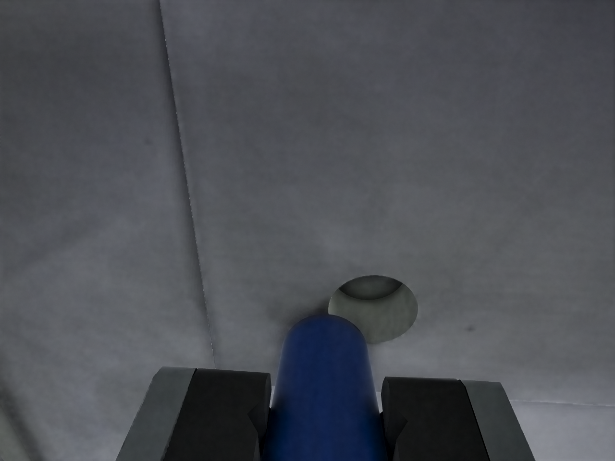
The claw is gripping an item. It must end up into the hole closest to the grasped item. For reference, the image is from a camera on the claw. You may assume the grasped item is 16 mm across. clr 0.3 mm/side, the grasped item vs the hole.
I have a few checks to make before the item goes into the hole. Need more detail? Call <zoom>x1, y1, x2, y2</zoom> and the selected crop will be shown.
<zoom>150, 131, 480, 461</zoom>
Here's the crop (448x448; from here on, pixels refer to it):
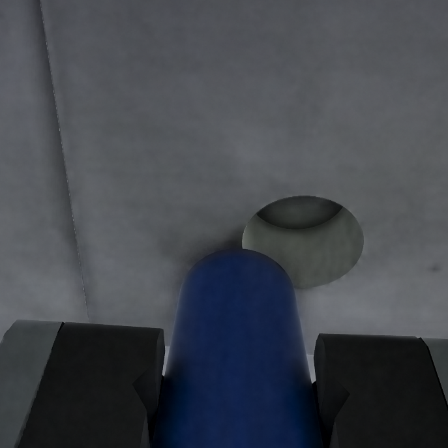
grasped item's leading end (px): [237, 299]
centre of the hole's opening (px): [302, 244]
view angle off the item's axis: 31°
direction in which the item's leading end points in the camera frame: [0.04, -0.27, 0.96]
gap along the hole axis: 5.7 mm
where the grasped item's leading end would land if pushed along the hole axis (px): [238, 270]
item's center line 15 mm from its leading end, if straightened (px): [233, 397]
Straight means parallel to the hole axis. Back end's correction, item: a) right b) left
b
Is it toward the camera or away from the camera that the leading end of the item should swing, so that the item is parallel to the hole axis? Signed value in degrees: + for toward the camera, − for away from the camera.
15
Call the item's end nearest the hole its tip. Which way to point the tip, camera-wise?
Toward the camera.
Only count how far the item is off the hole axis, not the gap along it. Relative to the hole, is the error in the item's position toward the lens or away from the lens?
Away from the lens
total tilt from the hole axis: 15°
